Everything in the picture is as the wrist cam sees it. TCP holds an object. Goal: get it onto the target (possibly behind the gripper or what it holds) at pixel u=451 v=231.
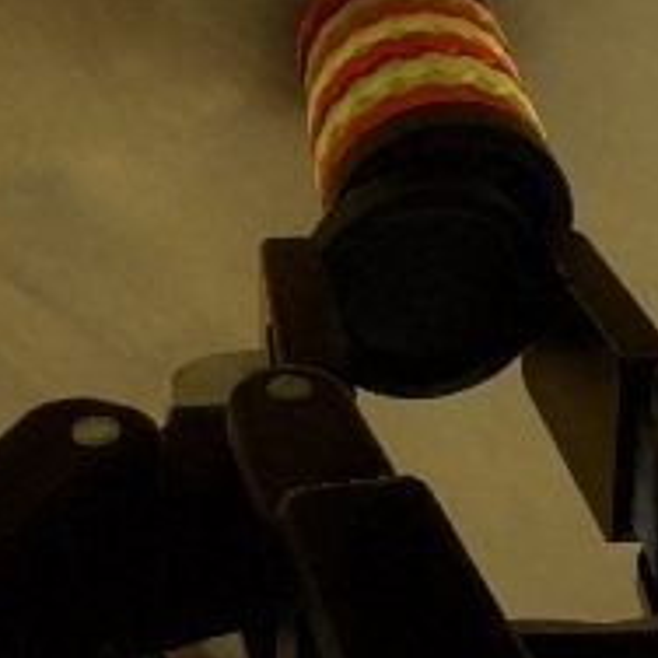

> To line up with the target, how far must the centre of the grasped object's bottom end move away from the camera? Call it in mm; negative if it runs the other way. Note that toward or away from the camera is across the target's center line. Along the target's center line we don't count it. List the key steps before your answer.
Leading end at (417, 273), target at (451, 231)
Gap along the axis ≈ 2.2 mm
Pushed straight on, it lands at (415, 263)
Its miss has a component of 20.5 px away from the camera
Scale that way ≈ 6.23 px/mm
Offset = 20.5 / 6.23 = 3.3 mm
Answer: -3.3
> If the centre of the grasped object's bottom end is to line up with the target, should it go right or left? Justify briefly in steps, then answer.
Leading end at (417, 273), target at (451, 231)
Gap along the axis ≈ 2.2 mm
Pushed straight on, it lands at (415, 263)
Its miss has a component of 43.7 px left
Scale that way ≈ 7.74 px/mm
Offset = 43.7 / 7.74 = 5.6 mm
Answer: Right
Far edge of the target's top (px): (478, 325)
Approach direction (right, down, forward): [-0.04, -0.48, 0.87]
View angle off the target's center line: 36 degrees
